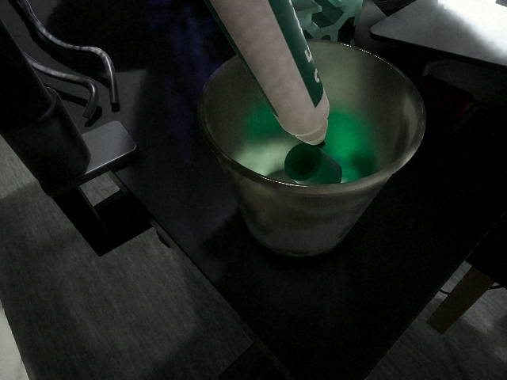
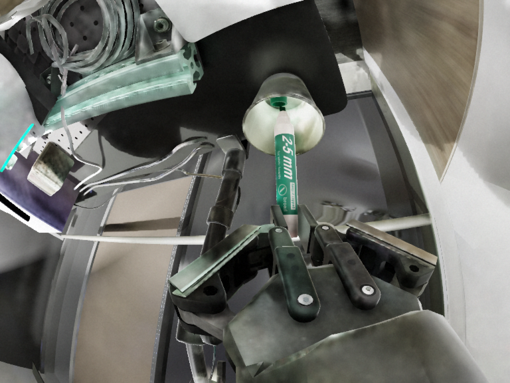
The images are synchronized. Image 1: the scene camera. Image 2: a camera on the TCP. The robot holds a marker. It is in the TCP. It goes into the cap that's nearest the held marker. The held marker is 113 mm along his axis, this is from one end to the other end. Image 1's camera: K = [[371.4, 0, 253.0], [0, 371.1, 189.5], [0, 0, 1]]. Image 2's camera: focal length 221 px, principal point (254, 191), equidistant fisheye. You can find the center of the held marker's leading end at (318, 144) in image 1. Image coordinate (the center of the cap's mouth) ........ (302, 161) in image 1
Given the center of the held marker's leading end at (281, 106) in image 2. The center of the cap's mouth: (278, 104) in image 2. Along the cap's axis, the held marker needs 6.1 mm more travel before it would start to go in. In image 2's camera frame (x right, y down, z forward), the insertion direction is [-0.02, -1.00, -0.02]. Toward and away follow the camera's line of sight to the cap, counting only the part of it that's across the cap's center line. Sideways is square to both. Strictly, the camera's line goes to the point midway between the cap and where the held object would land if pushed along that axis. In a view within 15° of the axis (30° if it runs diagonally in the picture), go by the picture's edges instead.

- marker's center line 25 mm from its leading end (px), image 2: (283, 131)
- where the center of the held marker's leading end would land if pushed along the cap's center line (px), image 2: (281, 100)
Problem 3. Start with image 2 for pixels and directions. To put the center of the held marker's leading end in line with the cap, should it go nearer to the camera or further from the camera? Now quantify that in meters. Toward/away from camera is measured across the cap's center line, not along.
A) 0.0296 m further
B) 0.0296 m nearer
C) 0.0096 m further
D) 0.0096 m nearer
C
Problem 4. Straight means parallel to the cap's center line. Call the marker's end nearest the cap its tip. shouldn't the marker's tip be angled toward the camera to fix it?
yes
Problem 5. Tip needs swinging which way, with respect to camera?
Toward the camera.
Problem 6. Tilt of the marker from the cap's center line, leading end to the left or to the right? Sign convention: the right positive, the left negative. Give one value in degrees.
-1
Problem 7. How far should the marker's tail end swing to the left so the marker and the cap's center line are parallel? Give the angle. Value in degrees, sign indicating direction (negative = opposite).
1
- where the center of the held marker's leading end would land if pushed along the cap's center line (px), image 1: (325, 150)
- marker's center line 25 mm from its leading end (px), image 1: (299, 105)
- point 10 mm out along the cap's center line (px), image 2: (279, 114)
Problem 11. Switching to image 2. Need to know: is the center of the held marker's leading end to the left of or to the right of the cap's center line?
right
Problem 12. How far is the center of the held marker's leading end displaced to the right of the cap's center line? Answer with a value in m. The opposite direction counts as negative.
0.0025
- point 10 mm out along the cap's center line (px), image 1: (290, 151)
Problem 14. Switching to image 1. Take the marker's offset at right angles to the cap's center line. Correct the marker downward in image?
Yes
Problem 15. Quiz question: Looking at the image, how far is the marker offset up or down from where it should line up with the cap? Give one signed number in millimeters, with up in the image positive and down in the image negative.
+8.8 mm
